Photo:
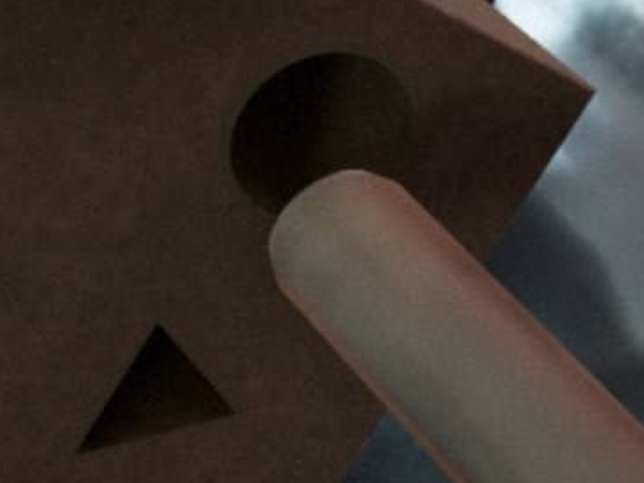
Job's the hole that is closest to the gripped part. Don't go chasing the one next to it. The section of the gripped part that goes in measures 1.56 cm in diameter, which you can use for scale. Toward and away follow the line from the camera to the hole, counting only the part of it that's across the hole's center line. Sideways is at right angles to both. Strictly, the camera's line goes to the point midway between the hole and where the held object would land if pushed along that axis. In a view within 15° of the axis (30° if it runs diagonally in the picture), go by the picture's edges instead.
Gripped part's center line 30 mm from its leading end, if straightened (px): (451, 372)
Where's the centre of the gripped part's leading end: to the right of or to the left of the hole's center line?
Left
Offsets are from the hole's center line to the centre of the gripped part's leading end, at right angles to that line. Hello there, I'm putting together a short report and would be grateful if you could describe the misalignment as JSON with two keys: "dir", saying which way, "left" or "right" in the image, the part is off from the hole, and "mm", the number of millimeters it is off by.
{"dir": "left", "mm": 5.7}
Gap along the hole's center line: 17.4 mm
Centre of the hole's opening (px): (324, 137)
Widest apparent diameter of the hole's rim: 191 px
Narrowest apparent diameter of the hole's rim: 154 px
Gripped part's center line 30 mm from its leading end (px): (493, 396)
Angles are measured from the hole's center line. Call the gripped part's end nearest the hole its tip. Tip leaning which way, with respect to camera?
Toward the camera.
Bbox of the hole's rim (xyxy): [230, 52, 411, 218]
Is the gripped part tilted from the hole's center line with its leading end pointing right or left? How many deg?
Left, 3°
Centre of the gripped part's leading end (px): (317, 211)
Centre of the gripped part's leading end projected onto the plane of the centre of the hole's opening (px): (255, 136)
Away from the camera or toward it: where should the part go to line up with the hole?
Away from it
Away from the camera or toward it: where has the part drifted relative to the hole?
Toward it
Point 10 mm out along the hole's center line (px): (360, 178)
